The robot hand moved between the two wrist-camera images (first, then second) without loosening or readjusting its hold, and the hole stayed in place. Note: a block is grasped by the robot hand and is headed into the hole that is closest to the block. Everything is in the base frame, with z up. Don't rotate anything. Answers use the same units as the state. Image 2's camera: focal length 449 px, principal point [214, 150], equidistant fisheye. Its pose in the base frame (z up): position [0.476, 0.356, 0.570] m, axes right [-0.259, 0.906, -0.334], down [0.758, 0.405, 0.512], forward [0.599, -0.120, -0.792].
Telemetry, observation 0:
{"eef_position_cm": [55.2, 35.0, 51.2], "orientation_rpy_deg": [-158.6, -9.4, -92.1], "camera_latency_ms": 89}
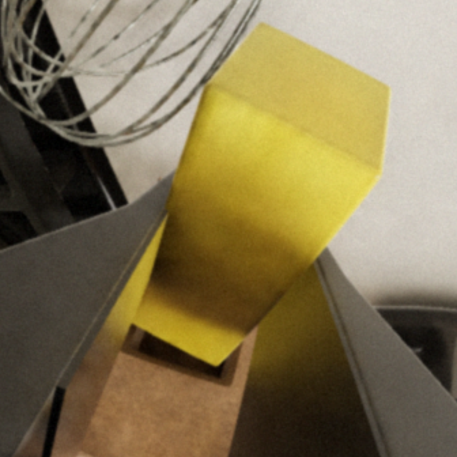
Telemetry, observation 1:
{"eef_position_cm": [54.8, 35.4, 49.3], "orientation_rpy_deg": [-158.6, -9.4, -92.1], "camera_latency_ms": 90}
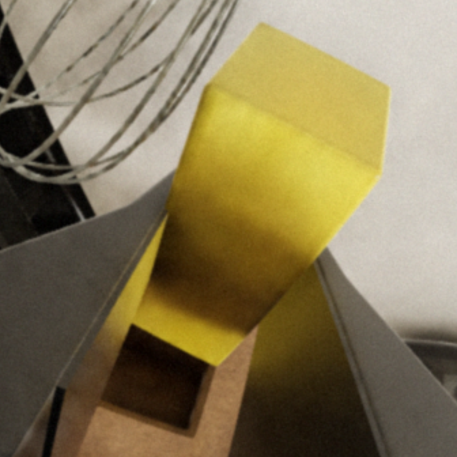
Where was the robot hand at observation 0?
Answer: [55.2, 35.0, 51.2]
